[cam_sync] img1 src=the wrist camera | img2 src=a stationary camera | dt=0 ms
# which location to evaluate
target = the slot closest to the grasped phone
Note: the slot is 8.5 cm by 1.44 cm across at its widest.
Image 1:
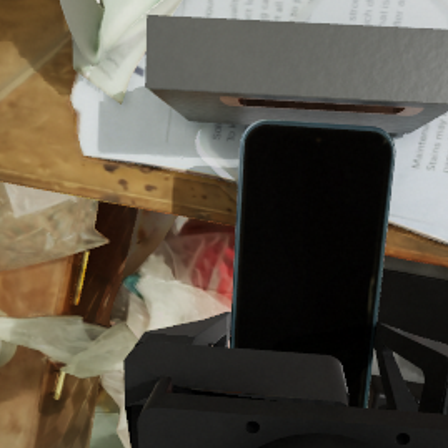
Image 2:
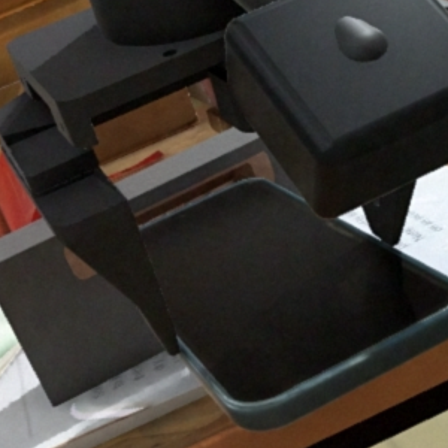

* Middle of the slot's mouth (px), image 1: x=319, y=106
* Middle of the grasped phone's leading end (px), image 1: x=318, y=123
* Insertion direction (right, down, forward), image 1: [0.06, -0.99, -0.10]
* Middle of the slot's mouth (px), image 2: x=173, y=215
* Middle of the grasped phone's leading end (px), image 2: x=179, y=219
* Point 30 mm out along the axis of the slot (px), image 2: x=194, y=230
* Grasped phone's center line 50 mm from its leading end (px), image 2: x=219, y=250
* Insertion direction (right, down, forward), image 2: [-0.36, -0.29, 0.89]
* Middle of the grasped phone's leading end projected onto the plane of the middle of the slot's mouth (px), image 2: x=173, y=215
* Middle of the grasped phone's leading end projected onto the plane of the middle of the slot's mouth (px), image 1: x=320, y=106
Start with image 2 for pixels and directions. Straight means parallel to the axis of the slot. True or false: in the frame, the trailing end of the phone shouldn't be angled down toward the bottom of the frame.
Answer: True
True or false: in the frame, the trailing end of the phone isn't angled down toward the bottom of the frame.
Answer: False
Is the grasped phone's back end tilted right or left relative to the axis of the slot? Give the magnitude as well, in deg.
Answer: Right, 1°
